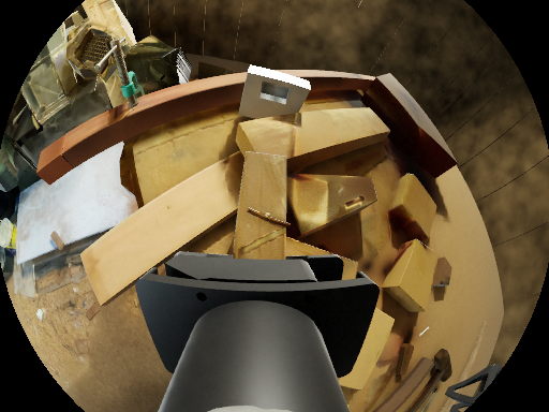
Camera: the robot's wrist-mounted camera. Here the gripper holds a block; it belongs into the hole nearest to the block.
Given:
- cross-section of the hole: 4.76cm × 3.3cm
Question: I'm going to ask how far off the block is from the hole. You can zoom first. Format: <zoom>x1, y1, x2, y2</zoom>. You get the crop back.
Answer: <zoom>130, 30, 370, 270</zoom>
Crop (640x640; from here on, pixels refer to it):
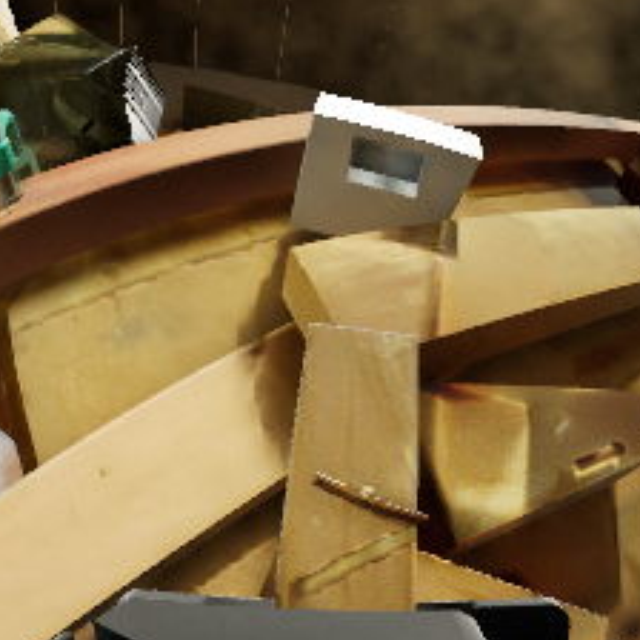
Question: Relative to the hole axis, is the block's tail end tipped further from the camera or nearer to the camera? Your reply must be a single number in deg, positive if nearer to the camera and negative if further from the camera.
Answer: 2
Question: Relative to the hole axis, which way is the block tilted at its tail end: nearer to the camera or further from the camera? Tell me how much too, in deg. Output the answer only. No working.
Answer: 2° nearer
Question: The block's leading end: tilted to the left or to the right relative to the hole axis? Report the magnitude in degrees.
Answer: 0°
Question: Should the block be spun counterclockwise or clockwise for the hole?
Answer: Clockwise
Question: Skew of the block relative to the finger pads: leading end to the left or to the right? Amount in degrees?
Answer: 4° right
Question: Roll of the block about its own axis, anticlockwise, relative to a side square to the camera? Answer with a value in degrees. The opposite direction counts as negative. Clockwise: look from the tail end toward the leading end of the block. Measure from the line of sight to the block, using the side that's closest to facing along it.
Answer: -2
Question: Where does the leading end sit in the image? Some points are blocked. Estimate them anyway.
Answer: [364, 352]
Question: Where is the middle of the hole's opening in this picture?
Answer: [386, 167]
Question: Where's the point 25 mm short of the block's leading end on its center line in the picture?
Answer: [359, 402]
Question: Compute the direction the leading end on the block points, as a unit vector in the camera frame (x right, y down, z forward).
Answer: [0.06, -0.90, 0.43]
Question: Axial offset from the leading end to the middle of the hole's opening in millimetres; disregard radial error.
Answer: Unclear from this far: roughly 119 to 152 mm. A closer look would help.
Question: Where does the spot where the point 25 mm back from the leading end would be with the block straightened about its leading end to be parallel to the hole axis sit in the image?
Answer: [358, 403]
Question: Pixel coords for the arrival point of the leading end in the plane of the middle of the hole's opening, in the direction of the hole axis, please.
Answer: [386, 167]
